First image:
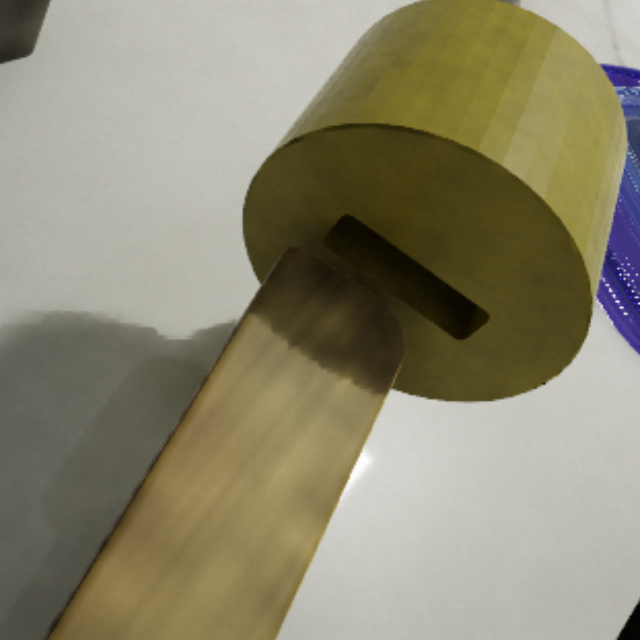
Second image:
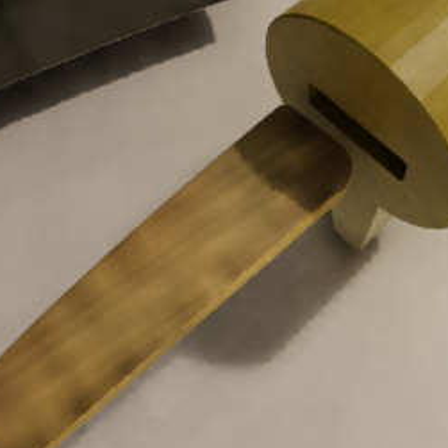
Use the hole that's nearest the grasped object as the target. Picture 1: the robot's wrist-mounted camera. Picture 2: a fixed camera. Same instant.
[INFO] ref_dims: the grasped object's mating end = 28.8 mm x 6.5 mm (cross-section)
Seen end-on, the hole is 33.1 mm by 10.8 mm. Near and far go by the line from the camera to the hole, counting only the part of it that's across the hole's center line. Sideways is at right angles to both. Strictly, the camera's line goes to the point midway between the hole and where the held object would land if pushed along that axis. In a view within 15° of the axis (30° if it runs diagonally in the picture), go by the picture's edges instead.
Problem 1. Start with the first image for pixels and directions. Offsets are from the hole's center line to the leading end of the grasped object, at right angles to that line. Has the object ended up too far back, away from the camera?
Yes
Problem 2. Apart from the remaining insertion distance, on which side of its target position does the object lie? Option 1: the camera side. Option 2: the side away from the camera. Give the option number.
2
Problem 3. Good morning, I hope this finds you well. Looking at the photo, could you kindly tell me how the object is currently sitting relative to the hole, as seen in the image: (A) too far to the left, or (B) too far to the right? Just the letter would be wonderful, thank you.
A
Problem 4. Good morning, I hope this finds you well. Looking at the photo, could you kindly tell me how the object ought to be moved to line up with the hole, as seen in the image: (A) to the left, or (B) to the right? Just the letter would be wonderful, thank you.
B
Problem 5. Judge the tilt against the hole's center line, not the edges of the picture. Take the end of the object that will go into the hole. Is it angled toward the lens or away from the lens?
Away from the lens
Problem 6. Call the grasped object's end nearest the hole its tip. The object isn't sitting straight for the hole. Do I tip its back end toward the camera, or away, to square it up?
Away
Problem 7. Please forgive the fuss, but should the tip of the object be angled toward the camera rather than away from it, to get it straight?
Yes
